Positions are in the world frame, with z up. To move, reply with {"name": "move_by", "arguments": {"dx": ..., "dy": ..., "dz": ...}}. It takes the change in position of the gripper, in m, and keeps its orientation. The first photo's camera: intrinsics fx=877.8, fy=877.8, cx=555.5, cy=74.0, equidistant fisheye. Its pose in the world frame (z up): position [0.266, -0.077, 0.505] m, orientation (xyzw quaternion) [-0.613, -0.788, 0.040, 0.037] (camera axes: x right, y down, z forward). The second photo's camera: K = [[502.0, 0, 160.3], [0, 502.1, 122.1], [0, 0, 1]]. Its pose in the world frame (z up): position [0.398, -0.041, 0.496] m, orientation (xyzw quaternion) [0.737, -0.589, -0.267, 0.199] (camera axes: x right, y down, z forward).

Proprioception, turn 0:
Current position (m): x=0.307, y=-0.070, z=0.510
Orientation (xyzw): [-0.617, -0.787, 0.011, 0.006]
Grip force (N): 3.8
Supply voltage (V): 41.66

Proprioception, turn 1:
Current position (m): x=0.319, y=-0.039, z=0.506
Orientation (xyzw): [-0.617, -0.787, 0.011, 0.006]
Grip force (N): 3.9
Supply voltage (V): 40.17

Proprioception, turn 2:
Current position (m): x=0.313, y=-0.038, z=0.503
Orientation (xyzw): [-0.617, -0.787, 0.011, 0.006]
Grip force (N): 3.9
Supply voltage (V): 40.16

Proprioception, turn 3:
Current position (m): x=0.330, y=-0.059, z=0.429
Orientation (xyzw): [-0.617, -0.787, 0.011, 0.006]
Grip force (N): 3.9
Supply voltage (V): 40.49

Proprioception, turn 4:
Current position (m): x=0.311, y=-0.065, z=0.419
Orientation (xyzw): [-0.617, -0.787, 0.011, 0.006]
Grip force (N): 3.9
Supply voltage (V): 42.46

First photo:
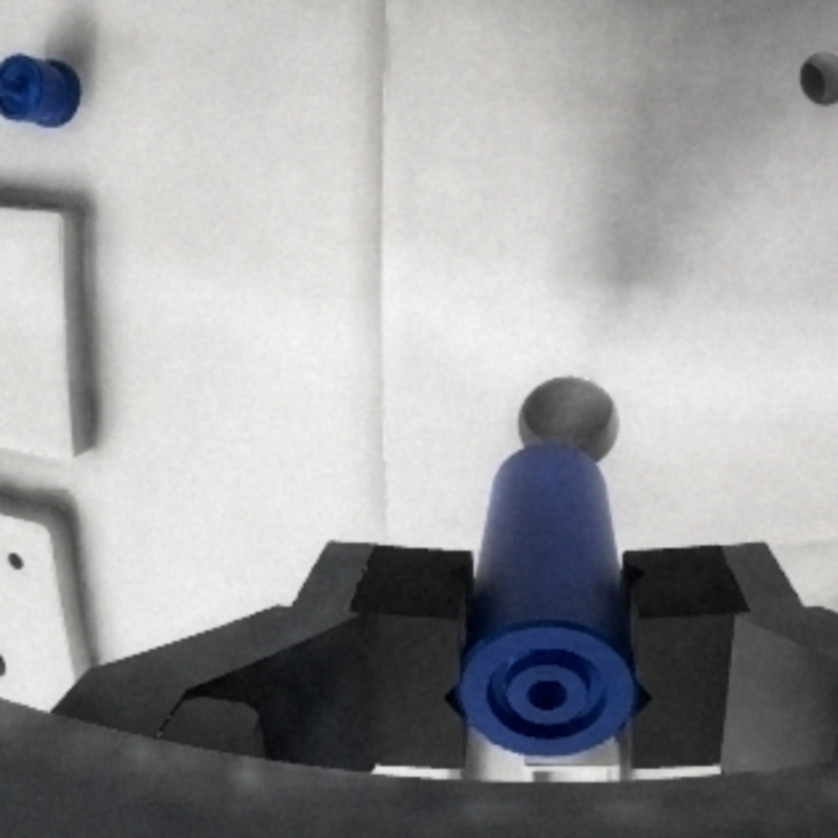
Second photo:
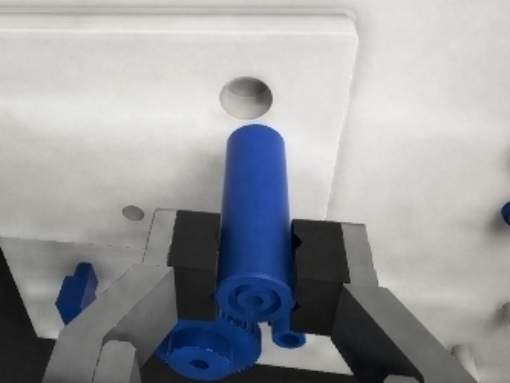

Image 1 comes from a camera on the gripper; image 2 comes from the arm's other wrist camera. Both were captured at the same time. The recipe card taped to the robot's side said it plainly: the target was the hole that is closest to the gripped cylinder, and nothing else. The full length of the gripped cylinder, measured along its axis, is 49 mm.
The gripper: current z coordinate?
0.419 m
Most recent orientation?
[-0.617, -0.787, 0.011, 0.006]
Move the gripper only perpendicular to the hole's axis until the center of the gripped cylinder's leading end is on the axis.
{"name": "move_by", "arguments": {"dx": -0.003, "dy": 0.003, "dz": 0.000}}
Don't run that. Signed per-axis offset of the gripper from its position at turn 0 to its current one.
x=0.004, y=0.005, z=-0.091
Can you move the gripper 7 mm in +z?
{"name": "move_by", "arguments": {"dx": 0.000, "dy": 0.000, "dz": 0.007}}
